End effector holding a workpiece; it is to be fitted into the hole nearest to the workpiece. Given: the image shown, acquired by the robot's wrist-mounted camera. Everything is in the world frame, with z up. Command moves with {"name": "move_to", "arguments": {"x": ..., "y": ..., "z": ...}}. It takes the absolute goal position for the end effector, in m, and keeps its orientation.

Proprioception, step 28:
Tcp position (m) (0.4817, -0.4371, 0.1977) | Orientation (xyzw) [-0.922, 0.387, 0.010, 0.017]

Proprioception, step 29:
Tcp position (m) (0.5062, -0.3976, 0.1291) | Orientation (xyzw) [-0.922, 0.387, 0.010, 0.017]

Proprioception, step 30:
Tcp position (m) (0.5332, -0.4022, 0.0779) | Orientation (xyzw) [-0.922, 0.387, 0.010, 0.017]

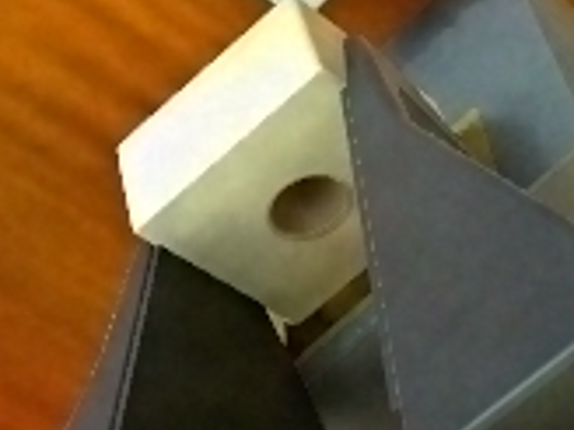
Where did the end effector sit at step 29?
(0.5062, -0.3976, 0.1291)

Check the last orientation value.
[-0.922, 0.387, 0.010, 0.017]
